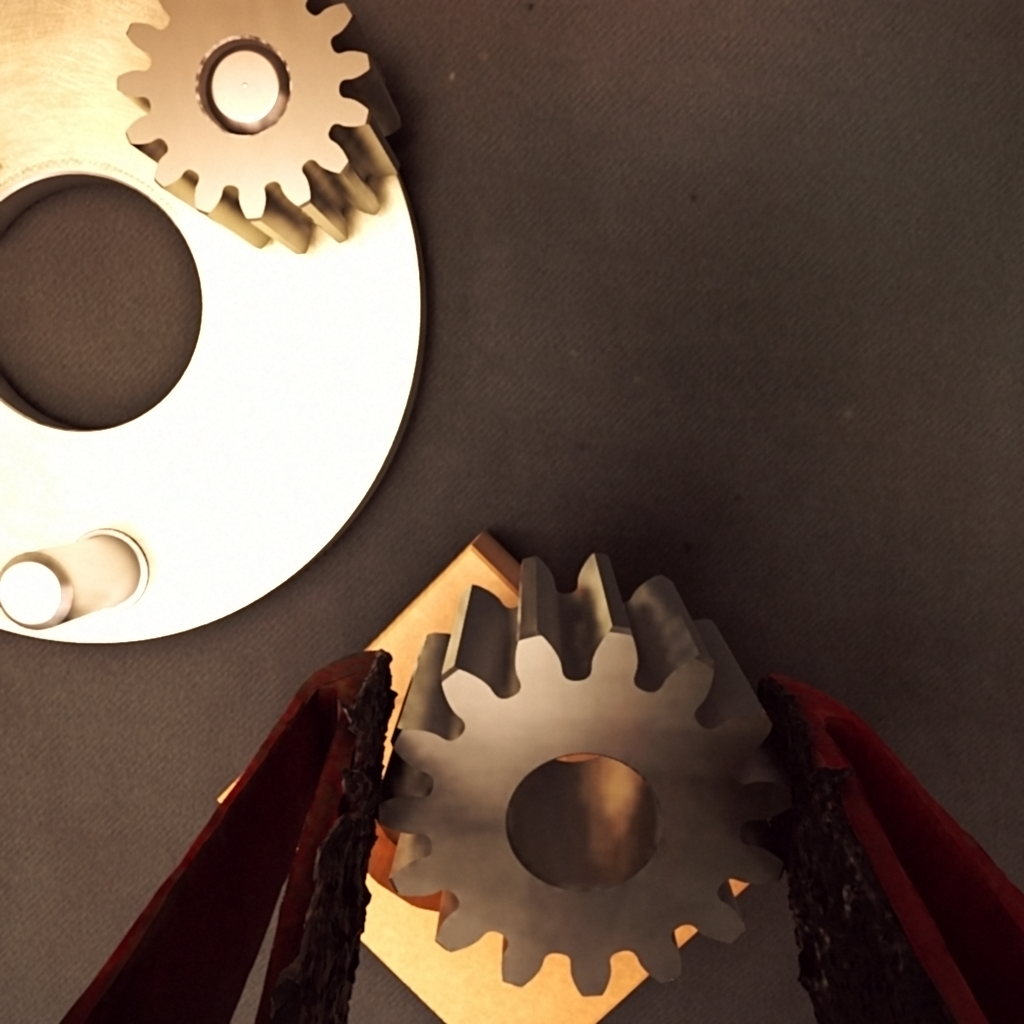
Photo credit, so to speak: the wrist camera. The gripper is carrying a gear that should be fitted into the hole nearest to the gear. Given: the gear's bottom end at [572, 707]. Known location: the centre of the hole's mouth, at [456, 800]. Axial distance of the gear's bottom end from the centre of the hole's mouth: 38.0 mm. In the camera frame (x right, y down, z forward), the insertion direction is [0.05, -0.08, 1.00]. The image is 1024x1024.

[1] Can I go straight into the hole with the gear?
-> Not yet. Tilt the gear's rear end 3° to the left and 9° nearer to the camera, pivoting on its leading end. Shift the gear 15.0 mm to the left and 32.3 mm further from the camera. Then push it straight in.
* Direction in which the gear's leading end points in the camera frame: [0.02, -0.24, 0.97]
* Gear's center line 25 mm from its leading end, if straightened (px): [577, 785]
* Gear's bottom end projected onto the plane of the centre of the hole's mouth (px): [568, 639]
